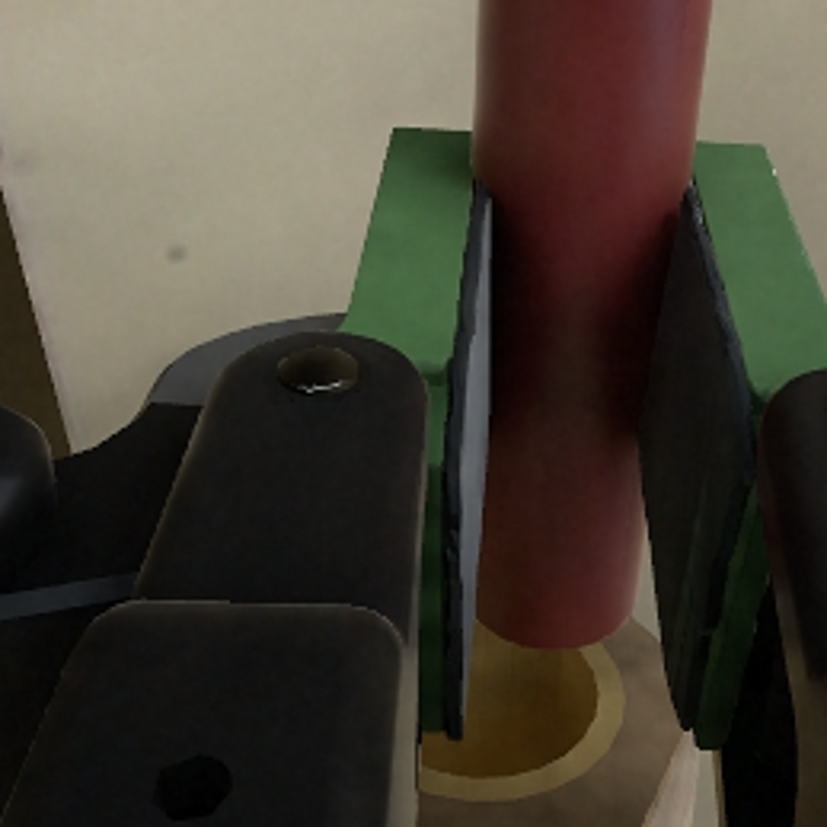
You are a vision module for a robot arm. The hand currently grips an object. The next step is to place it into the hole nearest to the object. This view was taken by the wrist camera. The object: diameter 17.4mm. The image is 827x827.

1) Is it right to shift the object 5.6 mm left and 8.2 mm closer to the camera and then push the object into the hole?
No. Tilt the object's back end 8° farther from the camera, pivoting on its leading end. Then make that move, and push it straight in.
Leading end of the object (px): (548, 583)
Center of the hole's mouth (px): (480, 686)
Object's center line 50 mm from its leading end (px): (585, 111)
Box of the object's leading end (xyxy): [456, 520, 639, 656]
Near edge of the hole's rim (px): (471, 778)
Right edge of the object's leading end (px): (639, 590)
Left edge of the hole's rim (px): (363, 677)
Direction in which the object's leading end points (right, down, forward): [-0.05, 0.88, 0.47]
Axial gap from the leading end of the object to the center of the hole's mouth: 5.7 mm
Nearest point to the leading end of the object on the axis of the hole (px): (483, 635)
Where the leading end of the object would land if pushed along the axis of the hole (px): (544, 632)
